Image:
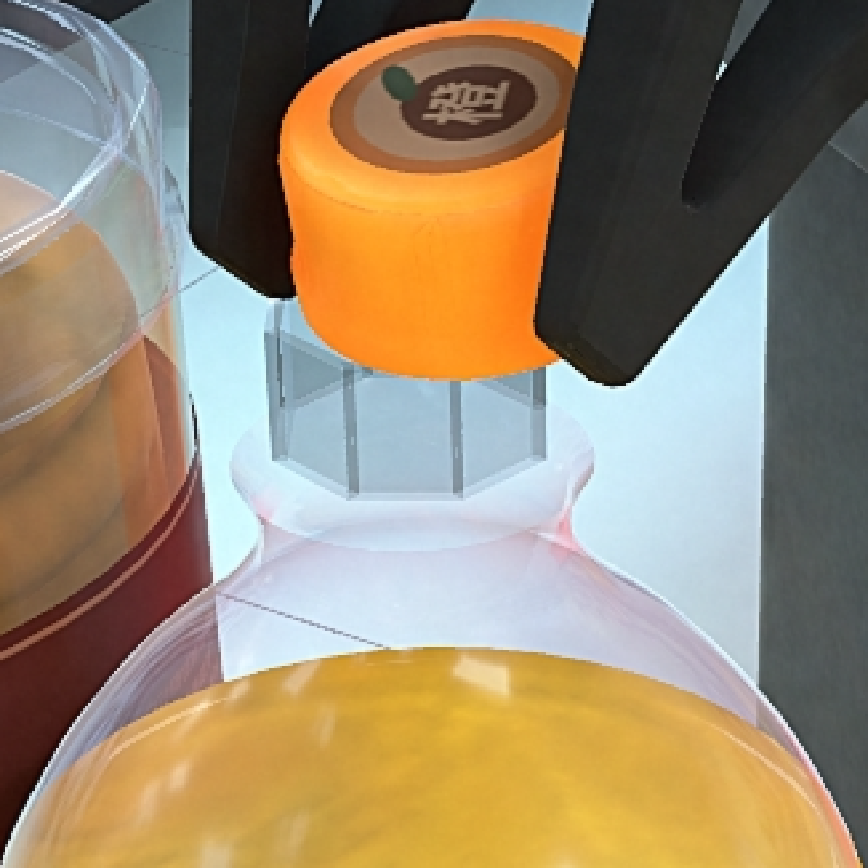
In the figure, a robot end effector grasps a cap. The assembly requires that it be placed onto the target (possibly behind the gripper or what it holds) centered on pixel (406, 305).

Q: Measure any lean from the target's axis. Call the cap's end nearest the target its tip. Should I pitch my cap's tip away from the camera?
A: No.

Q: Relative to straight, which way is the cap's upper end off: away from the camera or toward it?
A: Its upper end is off toward the camera.

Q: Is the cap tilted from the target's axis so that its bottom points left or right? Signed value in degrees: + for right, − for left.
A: 6

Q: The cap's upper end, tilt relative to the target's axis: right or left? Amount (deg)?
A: 6° left

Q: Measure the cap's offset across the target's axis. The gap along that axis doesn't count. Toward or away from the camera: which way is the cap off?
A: Toward the camera

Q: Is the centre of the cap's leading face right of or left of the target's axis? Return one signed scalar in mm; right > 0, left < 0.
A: 7

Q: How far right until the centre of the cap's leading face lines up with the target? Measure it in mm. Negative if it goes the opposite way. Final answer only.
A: -7
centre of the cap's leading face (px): [482, 268]
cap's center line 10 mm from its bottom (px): [466, 169]
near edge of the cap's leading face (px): [490, 378]
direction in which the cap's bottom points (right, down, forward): [0.10, 0.74, 0.67]
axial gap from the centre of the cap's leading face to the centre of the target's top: 7 mm
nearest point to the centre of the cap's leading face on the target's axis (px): [404, 229]
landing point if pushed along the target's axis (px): [484, 345]
